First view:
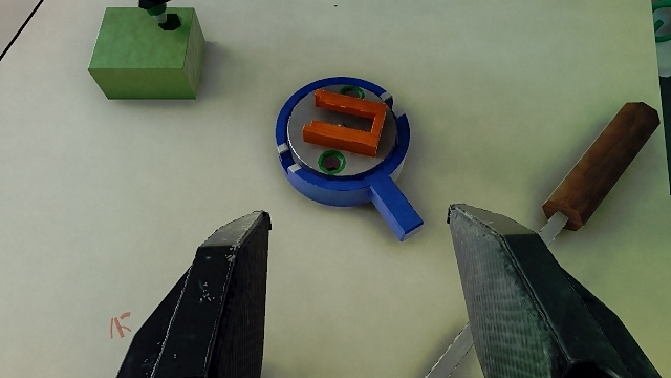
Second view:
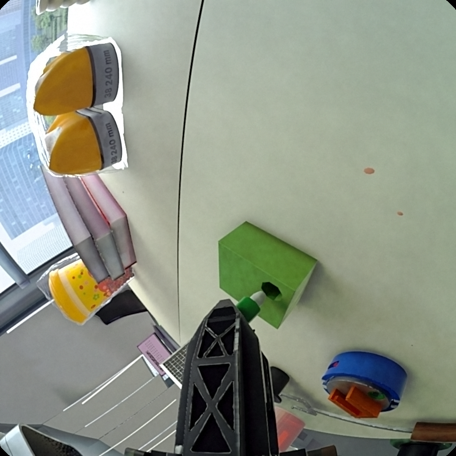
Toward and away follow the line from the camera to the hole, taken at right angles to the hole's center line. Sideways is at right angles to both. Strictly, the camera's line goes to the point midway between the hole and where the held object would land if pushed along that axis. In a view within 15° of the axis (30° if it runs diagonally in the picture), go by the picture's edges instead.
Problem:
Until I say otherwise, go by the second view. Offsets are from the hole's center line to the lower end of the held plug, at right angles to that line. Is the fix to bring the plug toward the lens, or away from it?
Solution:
Toward the lens, 2.9 mm.
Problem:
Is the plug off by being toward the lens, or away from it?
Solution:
Away from the lens, 2.9 mm.
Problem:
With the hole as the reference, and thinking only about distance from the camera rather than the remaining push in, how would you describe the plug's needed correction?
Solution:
Closer to the camera
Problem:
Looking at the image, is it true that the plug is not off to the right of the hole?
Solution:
Yes
